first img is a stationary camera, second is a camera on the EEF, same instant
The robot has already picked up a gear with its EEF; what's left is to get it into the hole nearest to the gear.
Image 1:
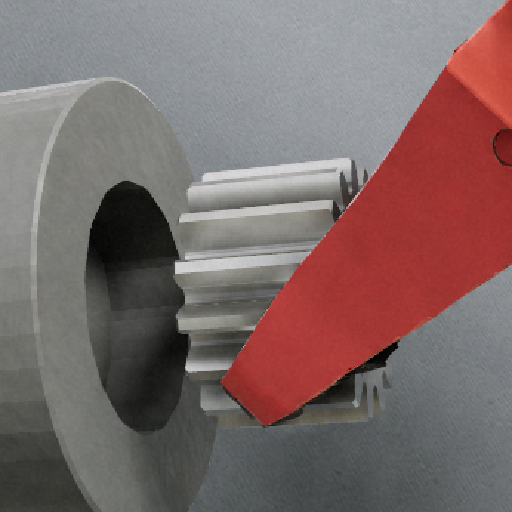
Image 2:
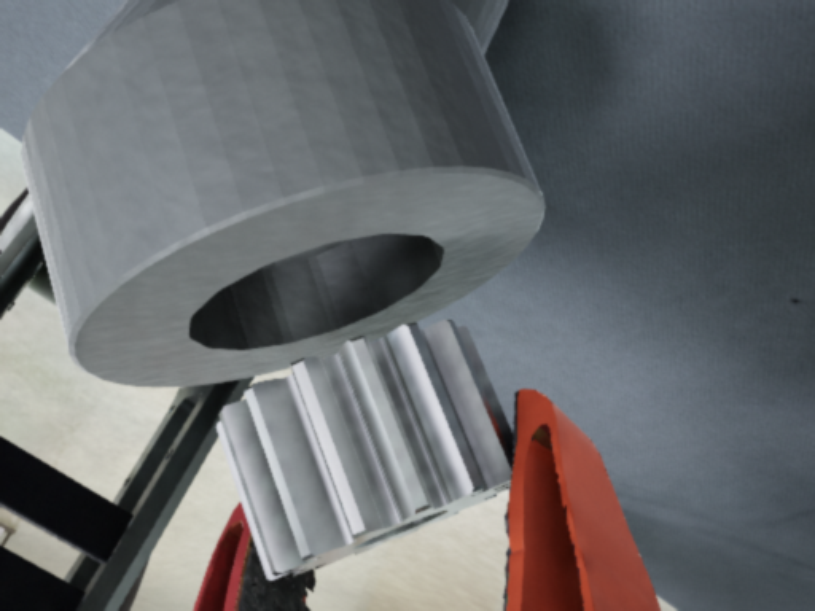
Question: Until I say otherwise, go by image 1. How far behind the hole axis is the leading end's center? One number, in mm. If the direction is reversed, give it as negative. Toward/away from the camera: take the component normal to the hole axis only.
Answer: -0.4

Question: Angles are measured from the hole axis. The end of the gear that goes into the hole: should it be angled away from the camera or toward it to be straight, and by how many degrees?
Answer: Away from the camera, 2°
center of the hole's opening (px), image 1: (139, 307)
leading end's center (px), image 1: (216, 300)
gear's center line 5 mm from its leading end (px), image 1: (245, 298)
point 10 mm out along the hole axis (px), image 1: (194, 302)
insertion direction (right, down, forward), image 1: [-0.91, 0.10, 0.40]
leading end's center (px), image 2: (343, 377)
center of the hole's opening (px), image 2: (319, 296)
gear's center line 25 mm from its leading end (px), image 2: (400, 528)
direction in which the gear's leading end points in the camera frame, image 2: [-0.36, -0.89, 0.27]
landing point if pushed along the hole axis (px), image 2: (317, 297)
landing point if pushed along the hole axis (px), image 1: (138, 307)

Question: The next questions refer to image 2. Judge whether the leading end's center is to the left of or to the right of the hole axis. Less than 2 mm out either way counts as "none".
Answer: none

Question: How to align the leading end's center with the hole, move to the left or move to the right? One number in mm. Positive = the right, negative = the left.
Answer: 0.4

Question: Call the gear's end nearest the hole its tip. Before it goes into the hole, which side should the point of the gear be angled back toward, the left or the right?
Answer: It should be angled back toward the right.

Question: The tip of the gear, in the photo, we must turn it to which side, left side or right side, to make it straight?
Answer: right
